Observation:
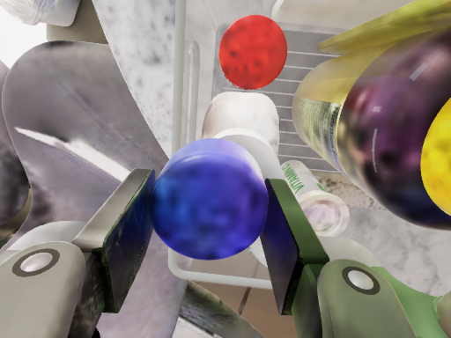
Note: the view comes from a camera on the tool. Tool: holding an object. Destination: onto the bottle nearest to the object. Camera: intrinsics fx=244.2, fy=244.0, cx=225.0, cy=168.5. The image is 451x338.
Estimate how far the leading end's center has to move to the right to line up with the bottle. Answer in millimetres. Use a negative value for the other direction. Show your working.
Leading end at (211, 188), bottle at (236, 180)
Gap along the axis ≈ 5.2 mm
Pushed straight on, it lands at (213, 183)
Its miss has a component of 23.0 px to the left
Scale that way ≈ 2.54 px/mm
Offset = 23.0 / 2.54 = 9.1 mm
=> +9.1
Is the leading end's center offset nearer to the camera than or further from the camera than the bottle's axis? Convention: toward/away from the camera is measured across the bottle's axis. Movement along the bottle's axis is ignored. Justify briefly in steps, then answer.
Leading end at (211, 188), bottle at (236, 180)
Gap along the axis ≈ 5.2 mm
Pushed straight on, it lands at (213, 183)
Its miss has a component of 6.3 px further from the camera
Scale that way ≈ 2.36 px/mm
Offset = 6.3 / 2.36 = 2.7 mm
=> further
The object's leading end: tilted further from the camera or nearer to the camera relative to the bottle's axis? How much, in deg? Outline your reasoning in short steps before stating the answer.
Leading end at (211, 188)
10 mm back along its center line: (210, 203)
If it were straight, that would be at (208, 200)
The difference has a component of 2.4 px further from the camera
At about 2.67 px/mm, that's 2.4 / 2.67 = 0.9 mm
Its back end leans asin(0.9 / 10) = 5° that way, so its leading end points nearer to the camera
=> nearer, 5°
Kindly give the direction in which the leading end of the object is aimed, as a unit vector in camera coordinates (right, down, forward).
[-0.01, -0.41, 0.91]
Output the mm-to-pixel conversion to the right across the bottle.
2.6
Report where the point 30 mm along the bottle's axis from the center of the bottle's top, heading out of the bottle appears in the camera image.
(236, 219)
